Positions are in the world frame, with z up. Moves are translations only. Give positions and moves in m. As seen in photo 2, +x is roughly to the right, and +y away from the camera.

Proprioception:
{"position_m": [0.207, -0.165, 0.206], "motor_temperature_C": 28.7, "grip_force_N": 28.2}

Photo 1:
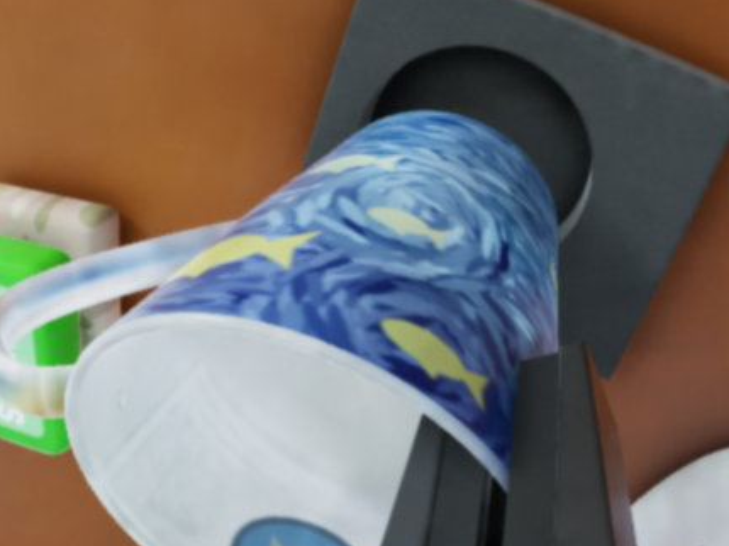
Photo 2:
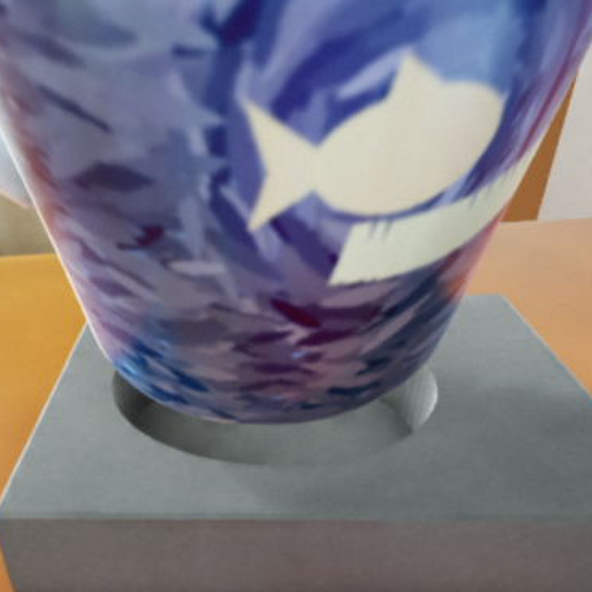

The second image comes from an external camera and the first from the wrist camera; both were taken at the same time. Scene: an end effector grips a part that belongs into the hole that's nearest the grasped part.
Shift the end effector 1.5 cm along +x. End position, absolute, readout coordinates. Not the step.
[0.222, -0.165, 0.206]
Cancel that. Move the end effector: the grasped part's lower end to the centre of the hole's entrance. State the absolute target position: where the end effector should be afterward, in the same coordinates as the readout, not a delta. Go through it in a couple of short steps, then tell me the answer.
Now at [0.207, -0.165, 0.206]
Move by [0.002, 0.010, -0.019]
x: 0.207 + 0.002 = 0.209
y: -0.165 + 0.010 = -0.155
z: 0.206 - 0.019 = 0.187
Answer: [0.209, -0.155, 0.187]
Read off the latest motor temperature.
28.7 C
